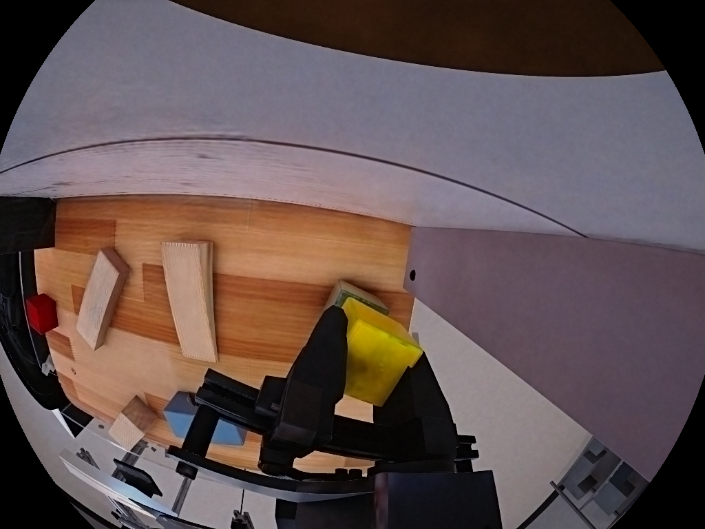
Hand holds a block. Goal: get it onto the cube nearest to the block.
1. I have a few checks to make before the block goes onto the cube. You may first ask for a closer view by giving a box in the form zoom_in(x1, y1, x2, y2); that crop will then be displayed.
zoom_in(270, 240, 440, 410)
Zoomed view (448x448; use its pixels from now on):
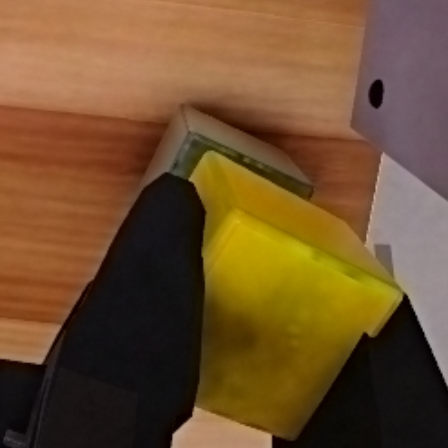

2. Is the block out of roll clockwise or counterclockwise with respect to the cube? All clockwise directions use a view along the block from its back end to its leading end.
Clockwise

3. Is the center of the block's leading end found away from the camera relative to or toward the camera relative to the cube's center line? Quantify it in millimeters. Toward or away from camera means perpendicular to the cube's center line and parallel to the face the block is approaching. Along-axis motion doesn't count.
Toward, 3.9 mm

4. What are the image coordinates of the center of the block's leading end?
(235, 254)

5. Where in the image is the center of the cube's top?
(224, 222)

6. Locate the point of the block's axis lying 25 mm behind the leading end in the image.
(264, 328)

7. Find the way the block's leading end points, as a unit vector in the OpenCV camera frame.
[-0.13, -0.15, 0.98]

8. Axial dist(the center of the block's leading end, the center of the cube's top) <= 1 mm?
No

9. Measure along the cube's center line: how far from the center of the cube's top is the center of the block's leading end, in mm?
24.1 mm

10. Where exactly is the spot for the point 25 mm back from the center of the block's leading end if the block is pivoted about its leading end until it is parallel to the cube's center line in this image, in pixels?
(263, 328)

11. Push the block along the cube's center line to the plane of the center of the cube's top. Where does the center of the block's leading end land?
(217, 206)

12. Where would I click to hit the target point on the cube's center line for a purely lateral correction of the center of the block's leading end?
(243, 272)
